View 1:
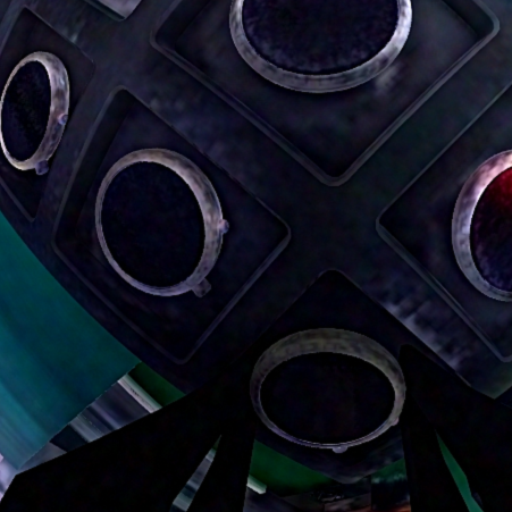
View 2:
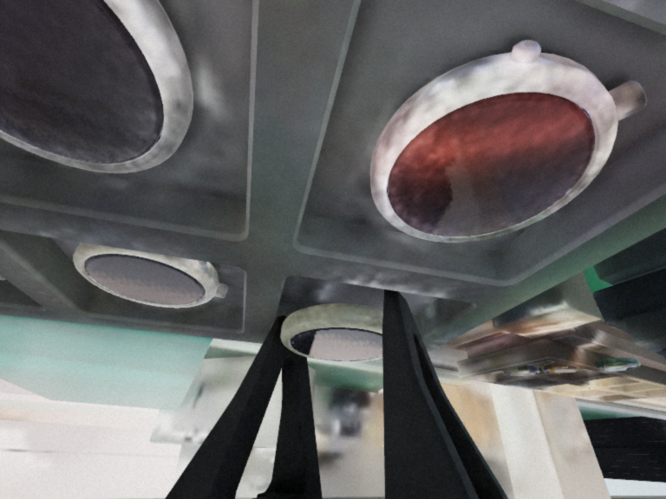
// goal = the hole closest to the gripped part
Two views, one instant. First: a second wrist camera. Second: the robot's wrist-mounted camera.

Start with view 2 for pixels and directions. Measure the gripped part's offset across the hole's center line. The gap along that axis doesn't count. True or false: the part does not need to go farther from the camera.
False
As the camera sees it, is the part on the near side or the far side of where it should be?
the near side
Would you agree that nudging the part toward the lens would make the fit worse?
Yes
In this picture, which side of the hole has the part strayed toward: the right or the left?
It has strayed toward the left.
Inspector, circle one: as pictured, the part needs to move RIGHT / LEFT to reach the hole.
Right
